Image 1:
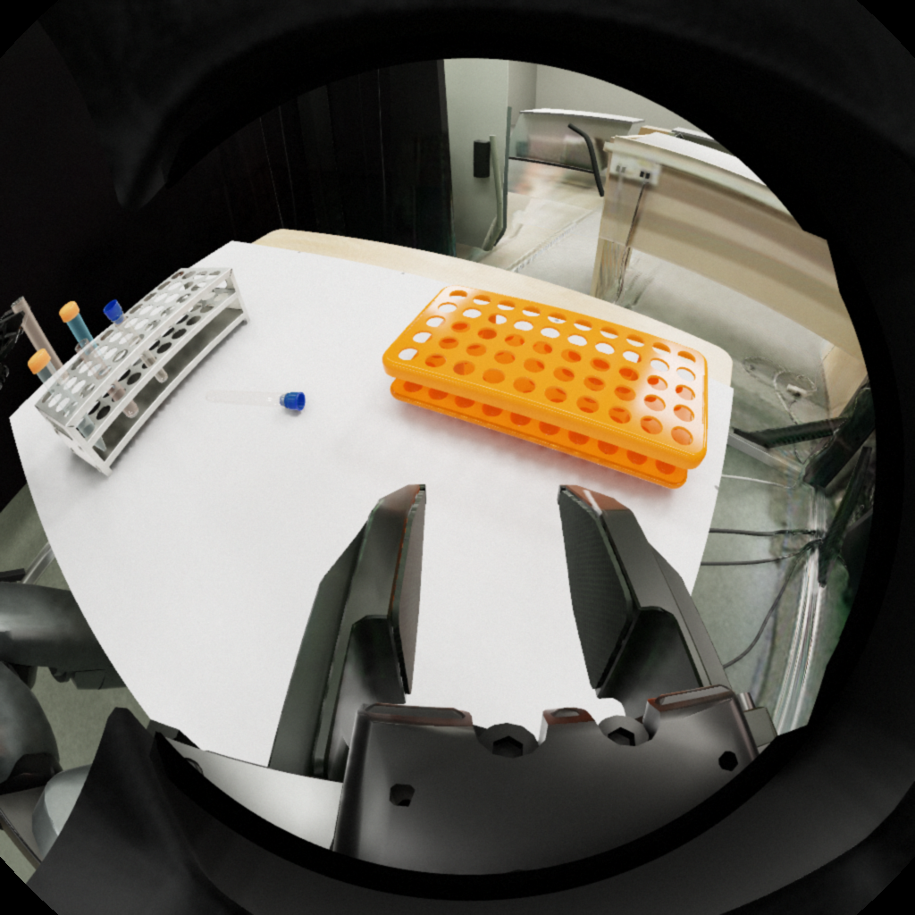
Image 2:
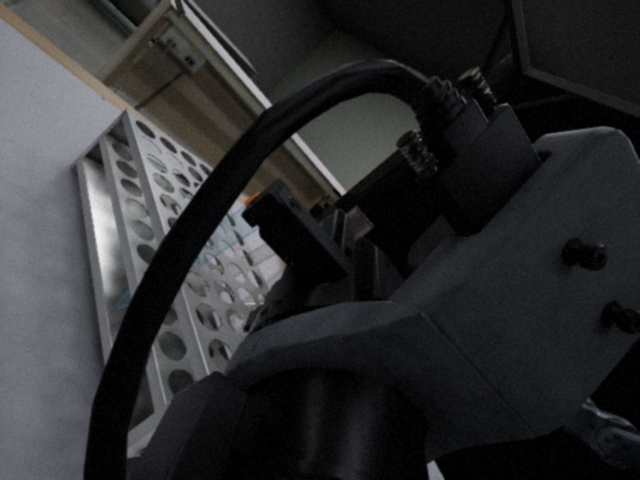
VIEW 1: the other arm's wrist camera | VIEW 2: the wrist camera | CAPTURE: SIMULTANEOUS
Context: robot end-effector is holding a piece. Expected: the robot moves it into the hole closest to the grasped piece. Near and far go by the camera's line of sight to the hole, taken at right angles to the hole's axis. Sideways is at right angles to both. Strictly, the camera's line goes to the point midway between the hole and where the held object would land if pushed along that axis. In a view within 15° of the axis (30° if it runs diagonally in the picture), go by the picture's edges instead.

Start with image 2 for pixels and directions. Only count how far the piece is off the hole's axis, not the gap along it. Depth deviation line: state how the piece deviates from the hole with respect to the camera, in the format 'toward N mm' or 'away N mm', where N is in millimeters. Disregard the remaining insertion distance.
toward 5.5 mm
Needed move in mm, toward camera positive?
-5.5 mm
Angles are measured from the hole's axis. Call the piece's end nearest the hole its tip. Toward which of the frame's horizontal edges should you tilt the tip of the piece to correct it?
Toward the top edge
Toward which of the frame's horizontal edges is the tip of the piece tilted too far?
Toward the bottom edge
